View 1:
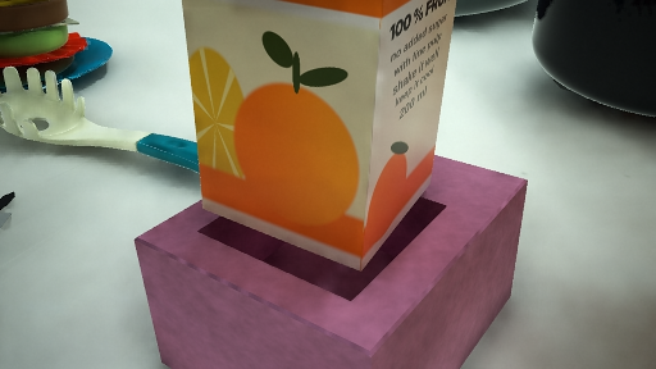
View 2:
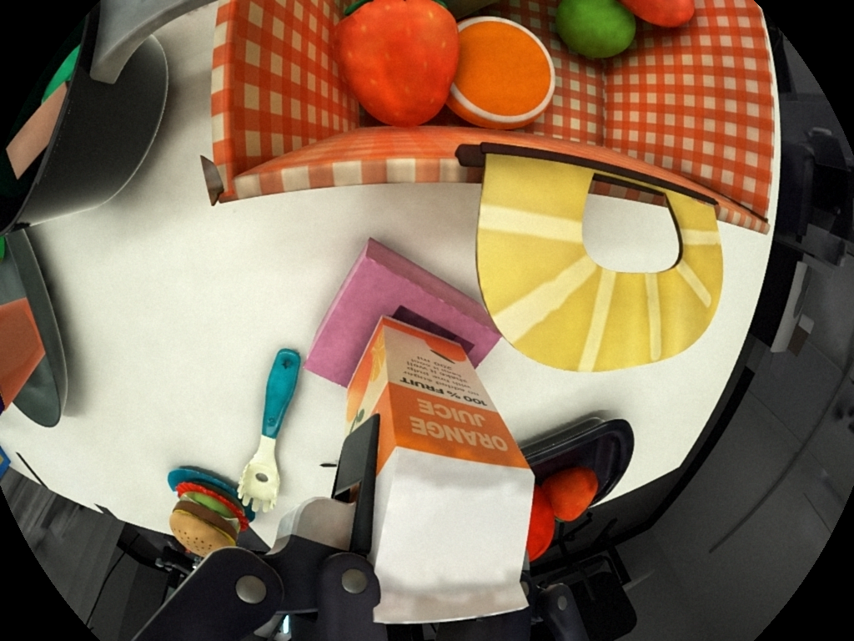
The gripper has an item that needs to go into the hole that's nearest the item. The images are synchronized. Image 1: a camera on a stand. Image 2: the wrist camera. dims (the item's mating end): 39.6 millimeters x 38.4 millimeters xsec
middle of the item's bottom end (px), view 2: [402, 366]
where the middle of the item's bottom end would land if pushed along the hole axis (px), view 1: [322, 206]
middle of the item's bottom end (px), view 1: [322, 195]
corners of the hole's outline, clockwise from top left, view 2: [399, 303], [475, 345], [425, 406], [353, 374]
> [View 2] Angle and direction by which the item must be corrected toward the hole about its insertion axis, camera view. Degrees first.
7° clockwise
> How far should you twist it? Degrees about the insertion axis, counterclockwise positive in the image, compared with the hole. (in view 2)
-7
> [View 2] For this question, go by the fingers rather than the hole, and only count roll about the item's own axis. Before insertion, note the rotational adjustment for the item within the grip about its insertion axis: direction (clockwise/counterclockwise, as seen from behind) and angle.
Clockwise, 9°
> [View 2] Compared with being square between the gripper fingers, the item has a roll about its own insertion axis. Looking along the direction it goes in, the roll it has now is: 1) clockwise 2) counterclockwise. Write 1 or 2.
2
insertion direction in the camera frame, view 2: [-0.12, -0.45, 0.89]
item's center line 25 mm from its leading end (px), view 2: [410, 399]
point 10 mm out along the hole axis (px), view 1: [323, 178]
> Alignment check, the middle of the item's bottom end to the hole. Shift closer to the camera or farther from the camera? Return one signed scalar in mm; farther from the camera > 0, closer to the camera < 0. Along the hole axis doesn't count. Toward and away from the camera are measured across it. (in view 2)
-0.5
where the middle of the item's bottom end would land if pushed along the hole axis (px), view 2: [402, 362]
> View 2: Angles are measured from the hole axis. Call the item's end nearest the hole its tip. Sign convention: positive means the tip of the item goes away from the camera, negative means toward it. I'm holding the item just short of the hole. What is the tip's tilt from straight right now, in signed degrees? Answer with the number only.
4
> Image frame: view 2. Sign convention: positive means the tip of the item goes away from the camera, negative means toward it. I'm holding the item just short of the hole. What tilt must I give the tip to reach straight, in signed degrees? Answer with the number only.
-4
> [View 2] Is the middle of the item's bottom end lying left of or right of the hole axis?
left
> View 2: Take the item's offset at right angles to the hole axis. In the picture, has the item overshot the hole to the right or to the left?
It has overshot to the left.
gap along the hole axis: 3.0 mm
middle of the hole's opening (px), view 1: [325, 218]
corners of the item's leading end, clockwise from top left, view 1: [200, 209], [294, 139], [433, 182], [360, 272]
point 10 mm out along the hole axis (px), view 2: [415, 373]
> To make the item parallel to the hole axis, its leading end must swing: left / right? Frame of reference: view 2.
right
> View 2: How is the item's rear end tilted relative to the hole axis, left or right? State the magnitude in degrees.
3° right
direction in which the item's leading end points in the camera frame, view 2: [-0.17, -0.38, 0.91]
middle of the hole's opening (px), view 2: [413, 360]
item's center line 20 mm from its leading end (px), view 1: [324, 116]
